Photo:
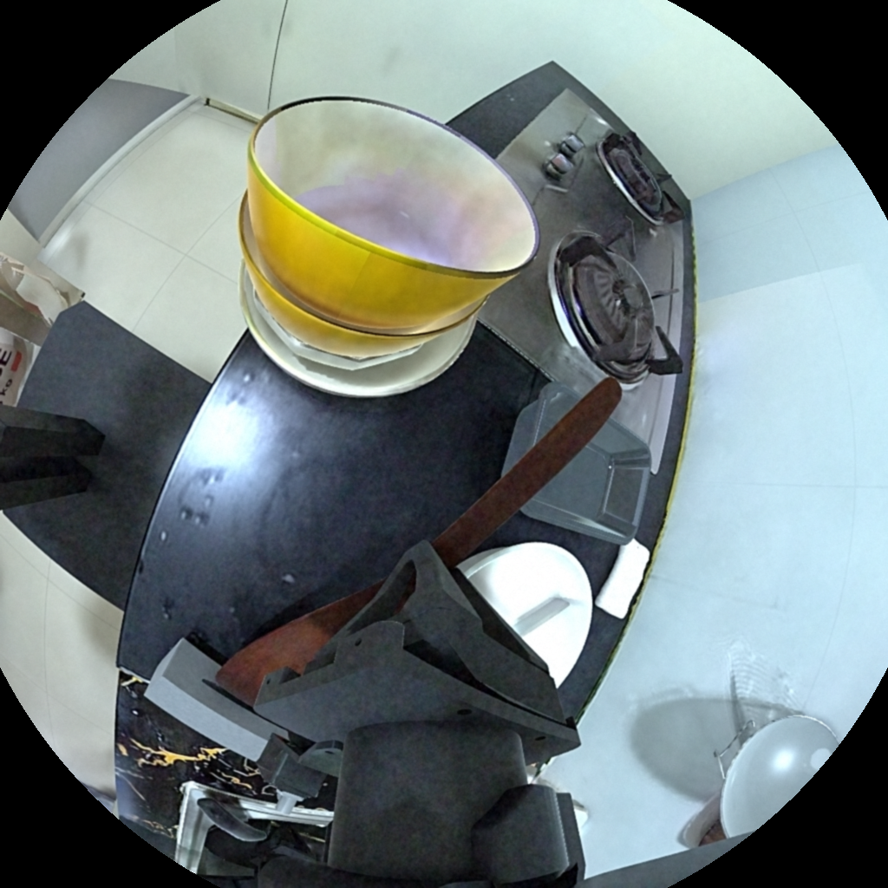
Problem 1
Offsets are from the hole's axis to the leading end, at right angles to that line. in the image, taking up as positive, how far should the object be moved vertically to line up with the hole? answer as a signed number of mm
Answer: +2.5 mm

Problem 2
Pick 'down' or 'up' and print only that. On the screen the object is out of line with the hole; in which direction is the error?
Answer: down

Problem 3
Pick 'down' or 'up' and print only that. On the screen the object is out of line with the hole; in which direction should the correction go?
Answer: up

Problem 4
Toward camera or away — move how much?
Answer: 4.1 mm away from the camera.

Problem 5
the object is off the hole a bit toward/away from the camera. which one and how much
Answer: toward, 4.1 mm
